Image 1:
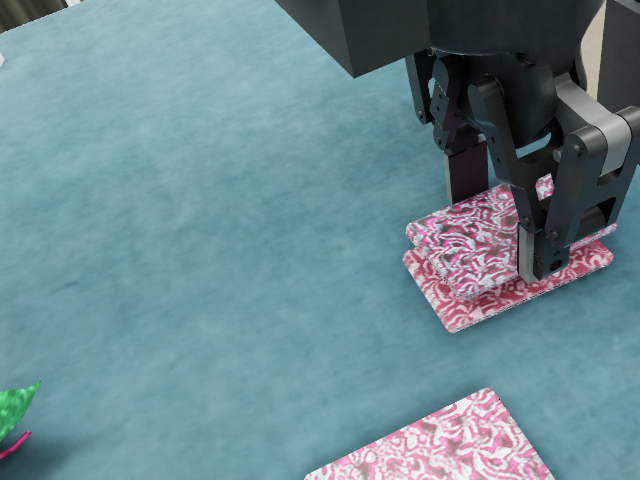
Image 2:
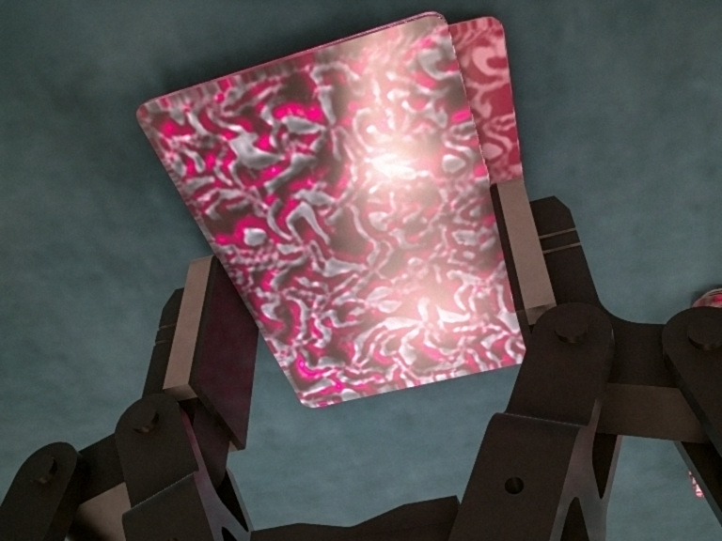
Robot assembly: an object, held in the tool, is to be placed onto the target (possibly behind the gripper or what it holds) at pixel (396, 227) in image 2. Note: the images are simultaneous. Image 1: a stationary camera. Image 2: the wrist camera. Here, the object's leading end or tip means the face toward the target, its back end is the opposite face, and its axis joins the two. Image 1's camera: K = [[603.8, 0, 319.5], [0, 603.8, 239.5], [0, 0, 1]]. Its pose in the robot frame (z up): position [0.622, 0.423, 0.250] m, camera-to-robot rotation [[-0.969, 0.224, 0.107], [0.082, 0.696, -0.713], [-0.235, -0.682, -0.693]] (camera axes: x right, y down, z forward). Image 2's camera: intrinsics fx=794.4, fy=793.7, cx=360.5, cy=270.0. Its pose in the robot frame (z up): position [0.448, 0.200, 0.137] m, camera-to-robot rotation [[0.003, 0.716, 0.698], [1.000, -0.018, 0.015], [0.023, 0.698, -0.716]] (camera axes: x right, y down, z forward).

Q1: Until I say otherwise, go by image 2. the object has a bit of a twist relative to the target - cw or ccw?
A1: ccw
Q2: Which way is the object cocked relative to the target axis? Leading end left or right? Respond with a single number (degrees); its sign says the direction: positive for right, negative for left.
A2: 1
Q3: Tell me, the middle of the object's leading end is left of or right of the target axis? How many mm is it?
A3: Left, 7.4 mm
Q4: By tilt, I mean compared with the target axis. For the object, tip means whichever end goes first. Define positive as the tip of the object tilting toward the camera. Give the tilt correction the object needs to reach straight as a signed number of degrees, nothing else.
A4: 3
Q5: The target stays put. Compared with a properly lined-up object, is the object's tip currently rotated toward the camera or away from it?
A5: The tip is rotated 3° away from the camera.
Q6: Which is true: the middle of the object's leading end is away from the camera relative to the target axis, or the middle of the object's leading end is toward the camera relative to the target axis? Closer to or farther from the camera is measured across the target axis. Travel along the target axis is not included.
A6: Toward
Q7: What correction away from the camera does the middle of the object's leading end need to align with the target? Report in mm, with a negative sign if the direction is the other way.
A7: 4.6
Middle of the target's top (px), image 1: [503, 255]
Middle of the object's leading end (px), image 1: [506, 230]
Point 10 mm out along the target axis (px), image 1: [502, 242]
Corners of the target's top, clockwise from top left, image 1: [401, 252], [548, 190], [617, 258], [451, 330]
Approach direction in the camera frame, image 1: [0.23, 0.68, 0.69]
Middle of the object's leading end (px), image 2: [363, 243]
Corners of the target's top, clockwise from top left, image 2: [195, 85], [503, 11], [545, 333], [324, 372]
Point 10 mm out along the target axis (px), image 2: [398, 258]
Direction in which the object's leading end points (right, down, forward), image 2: [-0.01, -0.66, 0.75]
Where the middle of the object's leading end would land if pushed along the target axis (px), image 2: [361, 213]
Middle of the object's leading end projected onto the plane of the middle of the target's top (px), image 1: [506, 243]
